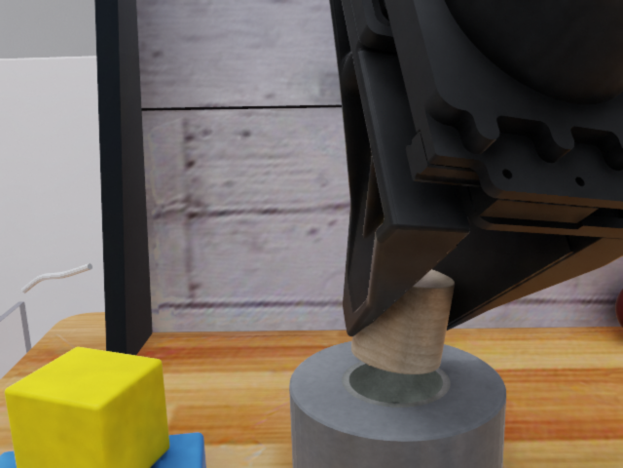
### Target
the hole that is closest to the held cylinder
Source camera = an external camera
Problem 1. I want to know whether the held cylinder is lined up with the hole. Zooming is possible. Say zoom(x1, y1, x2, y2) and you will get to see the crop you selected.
zoom(290, 260, 480, 450)
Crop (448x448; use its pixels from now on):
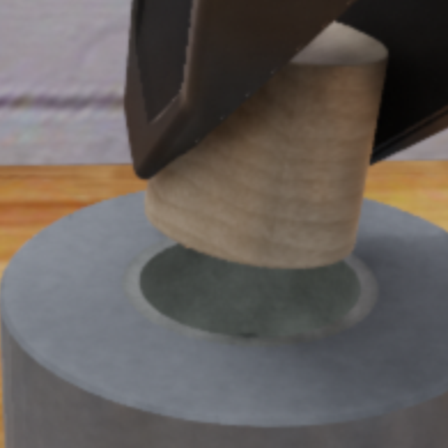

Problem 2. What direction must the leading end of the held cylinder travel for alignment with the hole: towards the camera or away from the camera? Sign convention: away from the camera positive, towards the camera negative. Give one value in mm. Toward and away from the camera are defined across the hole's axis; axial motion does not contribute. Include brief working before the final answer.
Leading end at (248, 225), hole at (248, 281)
Gap along the axis ≈ 9.2 mm
Pushed straight in, it lands at (247, 282)
Its miss has a component of 1.3 px towards the camera
Scale that way ≈ 3.21 px/mm
Offset = 1.3 / 3.21 = 0.4 mm
Final answer: 0.4

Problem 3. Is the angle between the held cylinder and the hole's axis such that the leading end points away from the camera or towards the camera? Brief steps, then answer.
If it were straight, the held cylinder would be seen about 65° from end-on
It's seen about 69° from end-on
Its tail end leans 69 - 65 = 4° away from the camera, so its leading end points towards the camera
Final answer: towards

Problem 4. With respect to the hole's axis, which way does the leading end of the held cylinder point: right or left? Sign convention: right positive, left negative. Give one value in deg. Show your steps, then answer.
Leading end at (248, 225)
20 mm back along its center line: (269, 93)
If it were straight, that would be at (248, 94)
The difference has a component of 21.2 px right
At about 7.11 px/mm, that's 21.2 / 7.11 = 3.0 mm
Its tail end leans asin(3.0 / 20) = 9° that way, so its leading end points left
Final answer: -9

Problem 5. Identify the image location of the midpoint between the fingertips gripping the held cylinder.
(228, 139)

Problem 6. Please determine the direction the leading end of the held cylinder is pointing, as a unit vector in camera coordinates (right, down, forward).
[-0.13, 0.97, 0.19]

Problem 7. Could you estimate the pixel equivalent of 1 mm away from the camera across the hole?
3.2
